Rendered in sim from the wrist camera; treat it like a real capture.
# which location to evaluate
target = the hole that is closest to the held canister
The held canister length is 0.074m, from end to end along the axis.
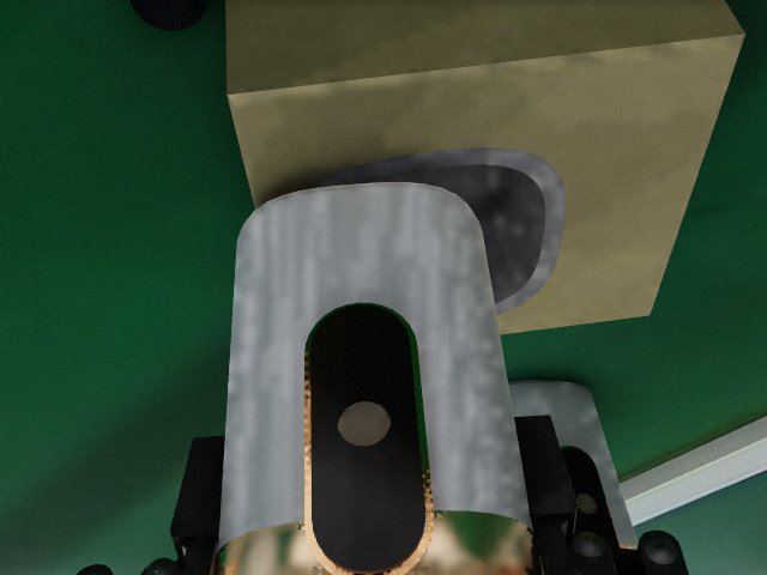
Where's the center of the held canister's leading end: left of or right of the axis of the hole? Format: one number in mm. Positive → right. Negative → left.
-14.5
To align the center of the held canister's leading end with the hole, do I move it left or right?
Right
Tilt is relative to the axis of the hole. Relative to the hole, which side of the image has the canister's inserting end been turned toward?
Right
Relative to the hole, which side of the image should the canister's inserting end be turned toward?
Left
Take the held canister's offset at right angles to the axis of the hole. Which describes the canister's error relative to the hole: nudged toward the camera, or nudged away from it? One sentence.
It's nudged toward the camera.
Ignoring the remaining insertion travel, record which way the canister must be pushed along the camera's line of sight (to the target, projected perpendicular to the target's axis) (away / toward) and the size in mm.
Away, 7.4 mm
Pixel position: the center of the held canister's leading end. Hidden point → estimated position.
(362, 262)
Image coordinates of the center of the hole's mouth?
(430, 251)
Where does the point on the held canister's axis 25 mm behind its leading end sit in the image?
(368, 366)
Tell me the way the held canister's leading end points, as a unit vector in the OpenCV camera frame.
[-0.06, -0.79, 0.61]
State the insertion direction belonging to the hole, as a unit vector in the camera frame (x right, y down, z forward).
[-0.12, -0.78, 0.61]
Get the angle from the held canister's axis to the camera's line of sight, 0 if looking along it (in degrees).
51
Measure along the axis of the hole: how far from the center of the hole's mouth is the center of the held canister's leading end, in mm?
6.1 mm
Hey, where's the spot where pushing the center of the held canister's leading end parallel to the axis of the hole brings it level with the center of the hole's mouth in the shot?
(359, 240)
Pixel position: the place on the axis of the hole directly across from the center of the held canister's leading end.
(434, 273)
